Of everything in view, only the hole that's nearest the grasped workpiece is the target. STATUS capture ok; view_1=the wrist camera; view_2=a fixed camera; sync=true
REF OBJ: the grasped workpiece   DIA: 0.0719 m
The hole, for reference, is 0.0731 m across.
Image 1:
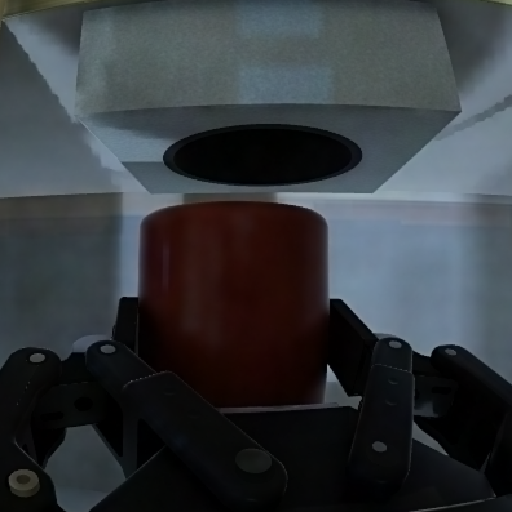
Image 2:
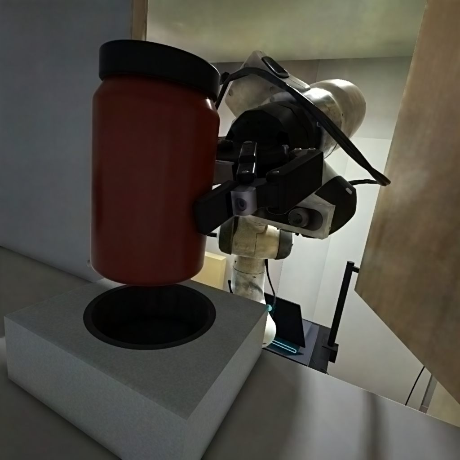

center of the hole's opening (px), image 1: (262, 161)
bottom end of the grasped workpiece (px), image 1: (233, 218)
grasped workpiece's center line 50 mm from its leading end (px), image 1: (231, 350)
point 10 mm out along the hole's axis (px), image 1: (263, 185)
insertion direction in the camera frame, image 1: [0.03, -1.00, 0.10]
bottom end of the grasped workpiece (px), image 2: (149, 264)
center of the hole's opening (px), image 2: (153, 308)
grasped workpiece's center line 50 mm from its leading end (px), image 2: (154, 191)
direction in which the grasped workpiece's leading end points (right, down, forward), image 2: [-0.13, 0.96, 0.23]
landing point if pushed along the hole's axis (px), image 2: (147, 298)
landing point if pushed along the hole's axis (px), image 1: (232, 156)

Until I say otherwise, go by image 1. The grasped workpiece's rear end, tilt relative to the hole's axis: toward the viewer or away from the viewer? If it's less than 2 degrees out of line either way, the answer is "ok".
ok

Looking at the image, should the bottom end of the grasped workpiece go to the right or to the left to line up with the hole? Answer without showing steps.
right

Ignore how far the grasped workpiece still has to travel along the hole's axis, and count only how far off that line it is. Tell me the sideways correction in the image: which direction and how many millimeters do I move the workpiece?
Right, 12.0 mm

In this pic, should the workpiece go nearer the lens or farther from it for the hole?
Farther

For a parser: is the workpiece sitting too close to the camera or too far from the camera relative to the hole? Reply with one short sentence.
It is too close to the camera.
